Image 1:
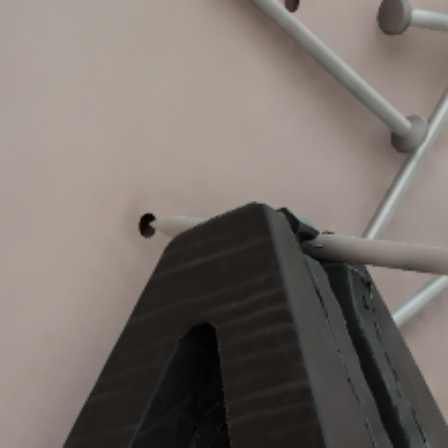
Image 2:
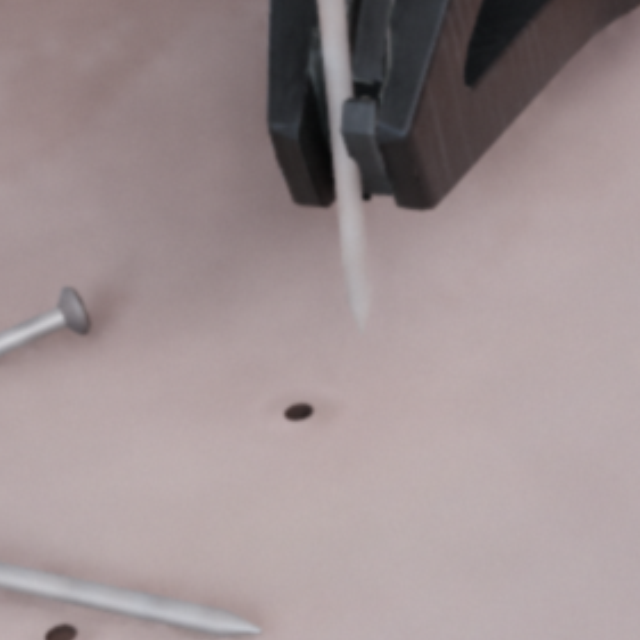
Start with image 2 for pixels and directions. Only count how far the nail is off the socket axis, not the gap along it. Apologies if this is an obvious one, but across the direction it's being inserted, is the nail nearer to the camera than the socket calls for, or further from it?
nearer
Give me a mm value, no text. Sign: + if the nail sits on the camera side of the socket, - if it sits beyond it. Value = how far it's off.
1
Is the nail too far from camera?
No
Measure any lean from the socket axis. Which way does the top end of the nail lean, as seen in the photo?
Right
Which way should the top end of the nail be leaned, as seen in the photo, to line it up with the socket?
Left
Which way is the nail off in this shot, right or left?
It's off to the right.
